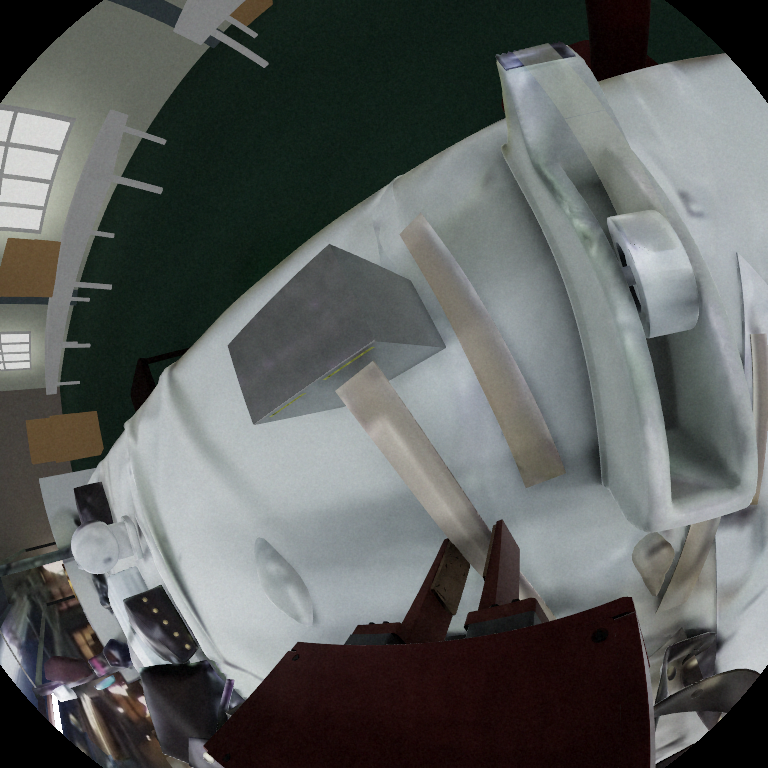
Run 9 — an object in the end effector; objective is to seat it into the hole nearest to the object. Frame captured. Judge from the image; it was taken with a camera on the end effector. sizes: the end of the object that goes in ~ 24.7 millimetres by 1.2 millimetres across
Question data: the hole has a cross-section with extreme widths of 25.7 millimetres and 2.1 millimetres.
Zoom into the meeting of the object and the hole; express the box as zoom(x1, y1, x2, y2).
zoom(250, 320, 490, 560)
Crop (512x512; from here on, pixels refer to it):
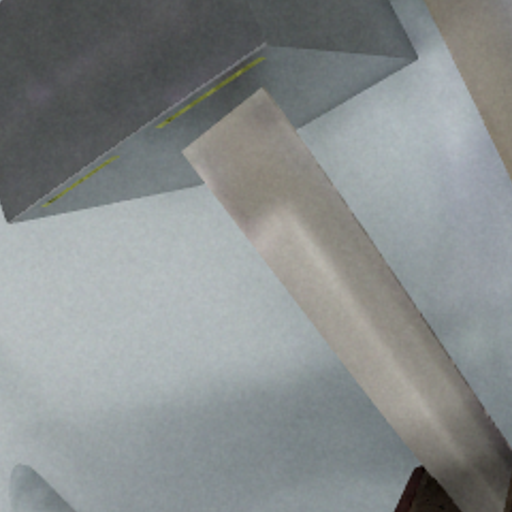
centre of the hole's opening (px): (207, 94)
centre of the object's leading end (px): (219, 117)
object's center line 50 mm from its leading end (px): (356, 301)
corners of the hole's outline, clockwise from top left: (163, 122), (249, 64), (255, 64), (169, 121)
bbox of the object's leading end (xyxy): [178, 85, 263, 147]
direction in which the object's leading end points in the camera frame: [-0.59, -0.80, -0.10]
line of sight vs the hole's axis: 74 degrees
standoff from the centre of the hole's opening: 5.6 mm
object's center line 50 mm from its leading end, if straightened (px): (319, 339)
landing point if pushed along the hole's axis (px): (208, 93)
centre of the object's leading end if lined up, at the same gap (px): (217, 118)

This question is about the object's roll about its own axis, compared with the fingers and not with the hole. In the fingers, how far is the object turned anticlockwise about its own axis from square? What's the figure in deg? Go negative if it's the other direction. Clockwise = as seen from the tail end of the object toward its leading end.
0

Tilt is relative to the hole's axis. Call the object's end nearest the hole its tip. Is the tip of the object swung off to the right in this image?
No.

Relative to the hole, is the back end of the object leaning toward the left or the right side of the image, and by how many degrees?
Toward the right side, 13 degrees

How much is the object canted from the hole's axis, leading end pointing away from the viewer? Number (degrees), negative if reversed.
-15

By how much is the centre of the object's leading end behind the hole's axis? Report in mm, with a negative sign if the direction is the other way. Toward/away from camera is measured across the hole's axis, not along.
0.0
